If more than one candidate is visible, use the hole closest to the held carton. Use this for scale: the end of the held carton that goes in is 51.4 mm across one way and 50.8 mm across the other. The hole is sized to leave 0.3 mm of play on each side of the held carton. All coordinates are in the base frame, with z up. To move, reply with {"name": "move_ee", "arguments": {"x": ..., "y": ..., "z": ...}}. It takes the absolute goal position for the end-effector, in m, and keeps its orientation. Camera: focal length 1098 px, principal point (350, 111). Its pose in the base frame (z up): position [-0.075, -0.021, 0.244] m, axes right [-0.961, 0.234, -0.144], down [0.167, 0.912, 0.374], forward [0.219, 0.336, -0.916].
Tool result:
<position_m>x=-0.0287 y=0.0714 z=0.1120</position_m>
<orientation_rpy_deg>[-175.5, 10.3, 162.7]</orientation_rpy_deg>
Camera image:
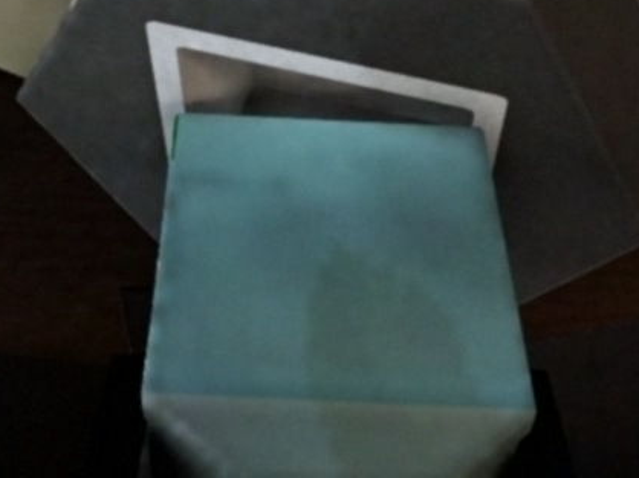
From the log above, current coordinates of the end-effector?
x=-0.0287 y=0.0714 z=0.1120
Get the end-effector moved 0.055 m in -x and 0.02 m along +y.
{"name": "move_ee", "arguments": {"x": -0.0837, "y": 0.0914, "z": 0.1120}}
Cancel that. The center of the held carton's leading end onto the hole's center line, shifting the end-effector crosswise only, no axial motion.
{"name": "move_ee", "arguments": {"x": -0.0259, "y": 0.0700, "z": 0.1119}}
